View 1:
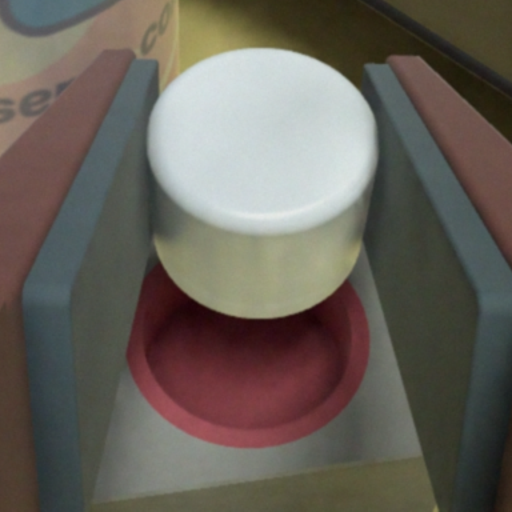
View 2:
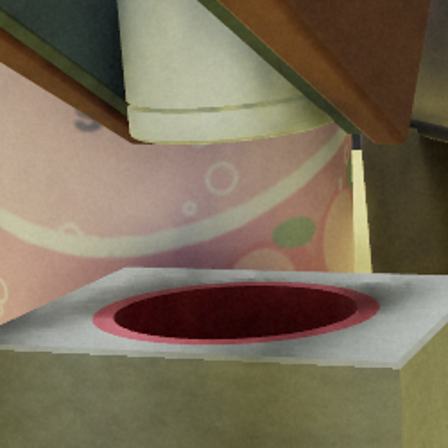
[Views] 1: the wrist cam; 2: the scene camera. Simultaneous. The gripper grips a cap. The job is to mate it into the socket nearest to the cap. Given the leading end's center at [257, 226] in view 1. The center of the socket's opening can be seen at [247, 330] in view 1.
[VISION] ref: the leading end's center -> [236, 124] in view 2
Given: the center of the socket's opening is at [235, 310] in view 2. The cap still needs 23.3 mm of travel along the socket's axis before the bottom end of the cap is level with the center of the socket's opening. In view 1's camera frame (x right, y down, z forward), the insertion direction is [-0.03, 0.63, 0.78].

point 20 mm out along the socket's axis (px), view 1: [253, 252]
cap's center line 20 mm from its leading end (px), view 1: [263, 127]
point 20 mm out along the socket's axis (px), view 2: [228, 152]
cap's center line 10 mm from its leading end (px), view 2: [228, 44]
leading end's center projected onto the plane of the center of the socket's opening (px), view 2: [245, 307]
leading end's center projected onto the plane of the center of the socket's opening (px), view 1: [249, 320]
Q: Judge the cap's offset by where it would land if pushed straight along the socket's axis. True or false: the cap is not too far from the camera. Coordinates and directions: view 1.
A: False
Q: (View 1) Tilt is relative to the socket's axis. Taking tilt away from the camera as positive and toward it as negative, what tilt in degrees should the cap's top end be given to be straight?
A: +4°
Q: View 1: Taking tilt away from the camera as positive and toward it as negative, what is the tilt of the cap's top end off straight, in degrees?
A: -4°
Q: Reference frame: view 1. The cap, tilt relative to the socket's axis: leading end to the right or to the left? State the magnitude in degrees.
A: right, 1°
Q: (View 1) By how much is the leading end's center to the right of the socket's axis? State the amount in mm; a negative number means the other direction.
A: 0
